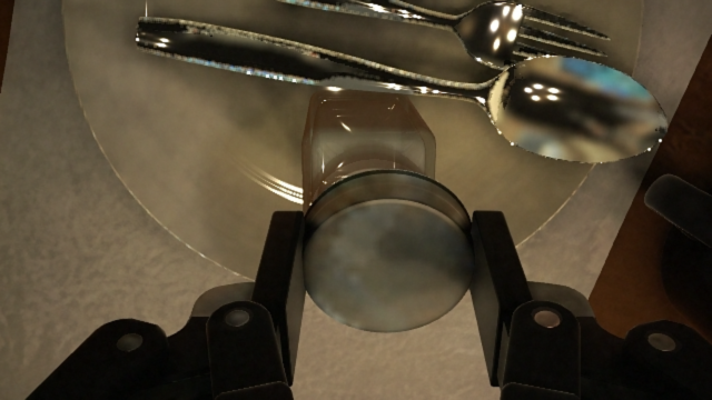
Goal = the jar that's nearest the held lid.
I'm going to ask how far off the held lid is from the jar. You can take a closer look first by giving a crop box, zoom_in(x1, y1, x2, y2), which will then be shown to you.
zoom_in(260, 80, 540, 360)
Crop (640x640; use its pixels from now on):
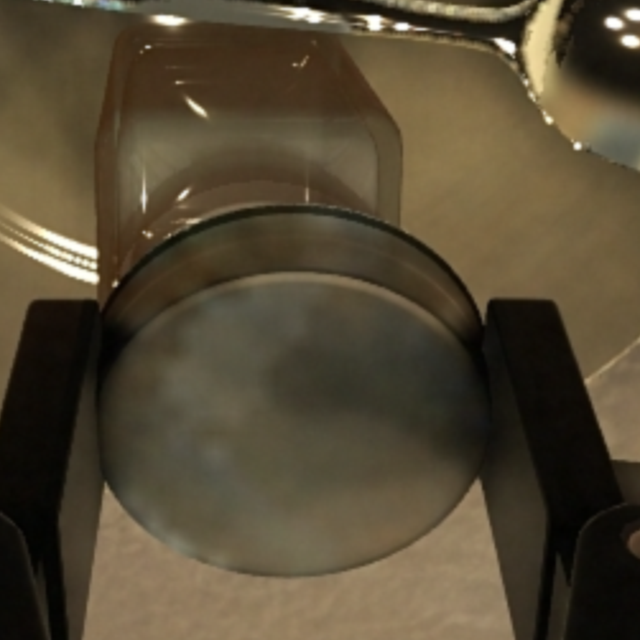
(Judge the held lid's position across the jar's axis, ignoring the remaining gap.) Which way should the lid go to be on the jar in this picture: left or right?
left
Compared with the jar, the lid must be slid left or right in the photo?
Left
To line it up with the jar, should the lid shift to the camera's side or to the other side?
the other side
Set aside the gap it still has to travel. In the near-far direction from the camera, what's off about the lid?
It's too near the camera.
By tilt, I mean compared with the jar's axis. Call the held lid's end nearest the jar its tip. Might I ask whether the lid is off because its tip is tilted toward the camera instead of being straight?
Yes
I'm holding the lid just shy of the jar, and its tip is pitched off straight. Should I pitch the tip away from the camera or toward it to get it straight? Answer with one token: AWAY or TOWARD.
AWAY
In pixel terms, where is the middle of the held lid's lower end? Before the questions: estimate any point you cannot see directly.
(287, 370)
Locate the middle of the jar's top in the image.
(258, 327)
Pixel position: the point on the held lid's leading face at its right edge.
(487, 345)
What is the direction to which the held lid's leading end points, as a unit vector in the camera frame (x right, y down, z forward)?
[0.00, -0.55, 0.84]
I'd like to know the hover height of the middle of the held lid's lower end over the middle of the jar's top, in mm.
20.7 mm
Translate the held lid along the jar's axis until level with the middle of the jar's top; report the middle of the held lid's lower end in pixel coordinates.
(275, 309)
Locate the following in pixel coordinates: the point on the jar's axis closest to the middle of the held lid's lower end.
(268, 390)
